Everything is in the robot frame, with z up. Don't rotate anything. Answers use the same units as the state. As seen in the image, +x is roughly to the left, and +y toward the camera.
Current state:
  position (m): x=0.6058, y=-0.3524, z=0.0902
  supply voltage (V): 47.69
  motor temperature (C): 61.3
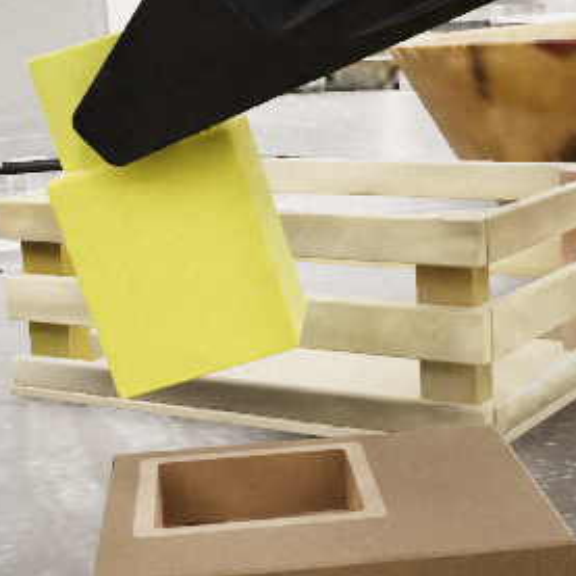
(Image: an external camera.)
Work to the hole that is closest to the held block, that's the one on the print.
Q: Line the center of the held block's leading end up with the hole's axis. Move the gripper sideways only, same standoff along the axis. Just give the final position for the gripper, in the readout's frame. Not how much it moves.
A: x=0.6006, y=-0.3542, z=0.0902
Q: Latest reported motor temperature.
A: 61.3 C
